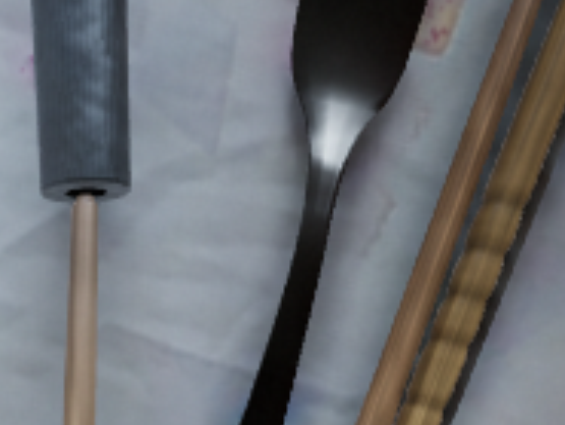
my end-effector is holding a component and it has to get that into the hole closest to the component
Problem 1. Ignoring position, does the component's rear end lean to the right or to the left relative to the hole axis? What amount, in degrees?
left, 4°
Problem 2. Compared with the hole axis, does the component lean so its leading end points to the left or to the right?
right
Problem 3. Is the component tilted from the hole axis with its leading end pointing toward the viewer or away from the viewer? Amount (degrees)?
away, 4°
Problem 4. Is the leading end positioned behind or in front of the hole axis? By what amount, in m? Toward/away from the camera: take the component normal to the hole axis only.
in front, 0.0040 m
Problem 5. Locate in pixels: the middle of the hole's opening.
(85, 193)
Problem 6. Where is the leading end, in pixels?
(85, 197)
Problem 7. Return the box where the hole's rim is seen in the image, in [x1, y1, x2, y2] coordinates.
[64, 187, 106, 198]
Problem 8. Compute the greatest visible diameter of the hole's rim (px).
42 px
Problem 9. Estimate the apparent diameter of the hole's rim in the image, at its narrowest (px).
10 px
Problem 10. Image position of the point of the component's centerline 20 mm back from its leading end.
(81, 338)
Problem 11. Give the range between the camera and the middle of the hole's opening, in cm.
10.2 cm
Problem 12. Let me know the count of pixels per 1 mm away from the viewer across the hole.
1.6
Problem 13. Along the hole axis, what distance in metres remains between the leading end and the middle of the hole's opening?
0.0014 m
